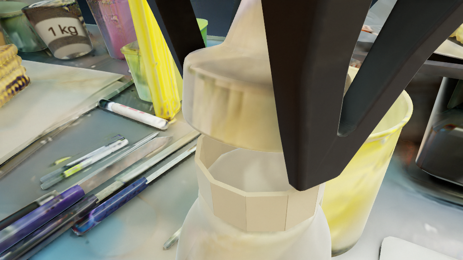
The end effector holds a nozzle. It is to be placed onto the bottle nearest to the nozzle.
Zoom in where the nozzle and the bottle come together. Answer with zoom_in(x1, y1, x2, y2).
zoom_in(150, 20, 390, 260)
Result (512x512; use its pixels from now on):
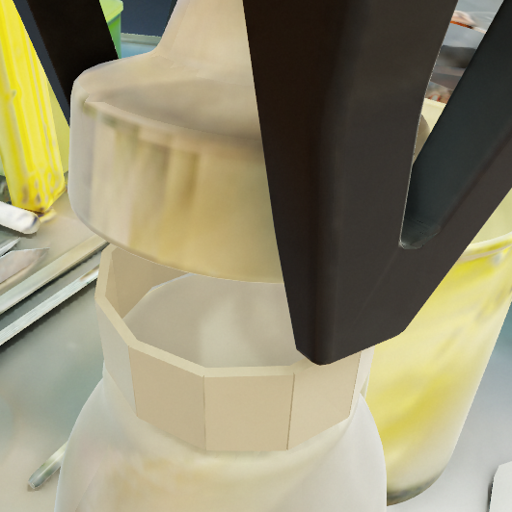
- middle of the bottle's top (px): [235, 269]

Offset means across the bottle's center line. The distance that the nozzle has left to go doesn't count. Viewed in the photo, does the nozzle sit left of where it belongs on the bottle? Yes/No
Yes
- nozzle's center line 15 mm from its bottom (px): [240, 101]

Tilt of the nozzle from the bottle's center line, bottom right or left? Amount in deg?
4.9 degrees left

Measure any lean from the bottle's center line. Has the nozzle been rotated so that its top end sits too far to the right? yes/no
yes
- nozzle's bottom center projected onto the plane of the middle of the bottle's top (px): [229, 248]
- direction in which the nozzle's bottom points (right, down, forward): [-0.05, 0.90, 0.44]
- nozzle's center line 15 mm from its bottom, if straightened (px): [230, 108]
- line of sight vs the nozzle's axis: 66.7 degrees

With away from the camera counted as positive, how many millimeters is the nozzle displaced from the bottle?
4.7 mm

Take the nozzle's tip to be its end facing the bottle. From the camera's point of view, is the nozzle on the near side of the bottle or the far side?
The far side.
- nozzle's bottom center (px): [229, 209]
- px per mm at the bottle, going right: 7.3

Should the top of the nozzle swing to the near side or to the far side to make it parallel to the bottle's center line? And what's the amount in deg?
10.3 degrees to the near side

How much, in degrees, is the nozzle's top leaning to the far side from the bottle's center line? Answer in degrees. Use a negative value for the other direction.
10.3
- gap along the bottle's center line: 6.6 mm
